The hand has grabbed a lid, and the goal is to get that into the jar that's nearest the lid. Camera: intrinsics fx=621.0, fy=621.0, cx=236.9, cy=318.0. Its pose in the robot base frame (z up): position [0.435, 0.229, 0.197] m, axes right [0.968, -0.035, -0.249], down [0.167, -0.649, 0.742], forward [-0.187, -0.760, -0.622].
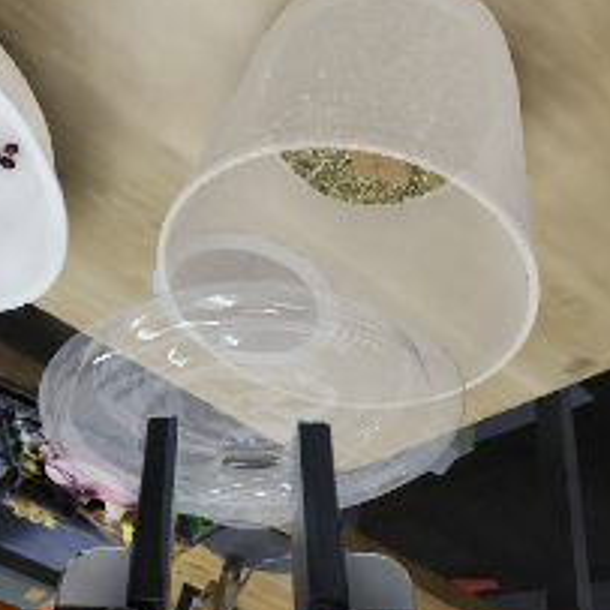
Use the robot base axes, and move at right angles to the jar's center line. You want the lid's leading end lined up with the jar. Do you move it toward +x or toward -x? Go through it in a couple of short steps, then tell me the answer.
Move to the right ≈ 14.1 mm, along [0.99, -0.12, 0.00]
Move further from the camera ≈ -12.2 mm, along [-0.12, -0.99, 0.00]
x: 14.1 × 0.99 + -12.2 × -0.12 = 15.4 mm
Answer: +x

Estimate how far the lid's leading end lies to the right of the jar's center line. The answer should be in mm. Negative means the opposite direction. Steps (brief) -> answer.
Leading end at (250, 386), jar at (333, 302)
Gap along the axis ≈ 20.9 mm
Pushed straight in, it lands at (269, 319)
Its miss has a component of 57.5 px to the left
Scale that way ≈ 4.07 px/mm
Offset = 57.5 / 4.07 = 14.1 mm
Answer: -14.1

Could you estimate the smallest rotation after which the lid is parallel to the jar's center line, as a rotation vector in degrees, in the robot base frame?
[-1, -14, 0]

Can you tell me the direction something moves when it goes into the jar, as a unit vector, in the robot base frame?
[0.00, 0.00, -1.00]

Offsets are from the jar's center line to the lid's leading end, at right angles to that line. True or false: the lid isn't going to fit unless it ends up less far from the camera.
True

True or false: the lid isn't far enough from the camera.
False

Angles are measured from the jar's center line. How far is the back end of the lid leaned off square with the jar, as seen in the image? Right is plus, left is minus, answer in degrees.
14°
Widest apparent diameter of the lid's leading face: 333 px
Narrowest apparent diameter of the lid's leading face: 187 px
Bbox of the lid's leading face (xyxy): [84, 273, 417, 460]
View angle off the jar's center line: 48°
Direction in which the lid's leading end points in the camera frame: [0.00, -0.77, 0.64]
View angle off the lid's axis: 57°
